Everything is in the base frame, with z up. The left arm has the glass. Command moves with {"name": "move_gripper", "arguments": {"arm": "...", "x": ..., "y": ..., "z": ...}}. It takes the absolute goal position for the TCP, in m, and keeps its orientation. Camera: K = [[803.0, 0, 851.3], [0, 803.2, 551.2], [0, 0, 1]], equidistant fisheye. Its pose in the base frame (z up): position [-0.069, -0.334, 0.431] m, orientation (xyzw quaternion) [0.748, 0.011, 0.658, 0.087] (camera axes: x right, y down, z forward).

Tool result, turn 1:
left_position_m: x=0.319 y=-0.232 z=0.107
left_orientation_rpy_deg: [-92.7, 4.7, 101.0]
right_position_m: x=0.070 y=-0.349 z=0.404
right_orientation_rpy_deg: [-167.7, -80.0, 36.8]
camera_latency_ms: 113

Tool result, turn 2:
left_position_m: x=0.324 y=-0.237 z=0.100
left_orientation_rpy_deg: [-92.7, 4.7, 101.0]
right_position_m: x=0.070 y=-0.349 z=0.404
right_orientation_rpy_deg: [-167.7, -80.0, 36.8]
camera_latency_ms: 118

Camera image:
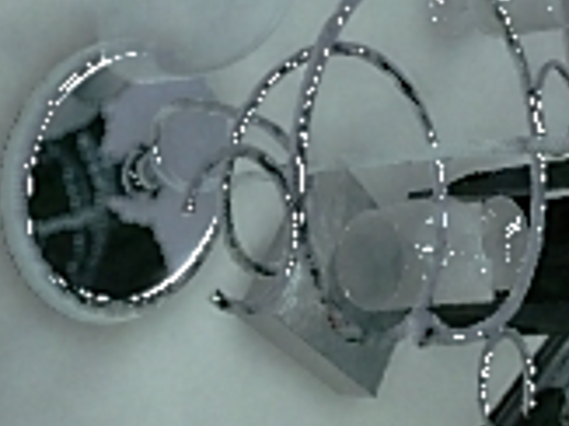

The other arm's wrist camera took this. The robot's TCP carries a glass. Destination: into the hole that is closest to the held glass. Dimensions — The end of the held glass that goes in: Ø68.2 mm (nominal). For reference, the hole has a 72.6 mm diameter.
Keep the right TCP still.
{"name": "move_gripper", "arguments": {"arm": "right", "x": 0.070, "y": -0.349, "z": 0.404}}
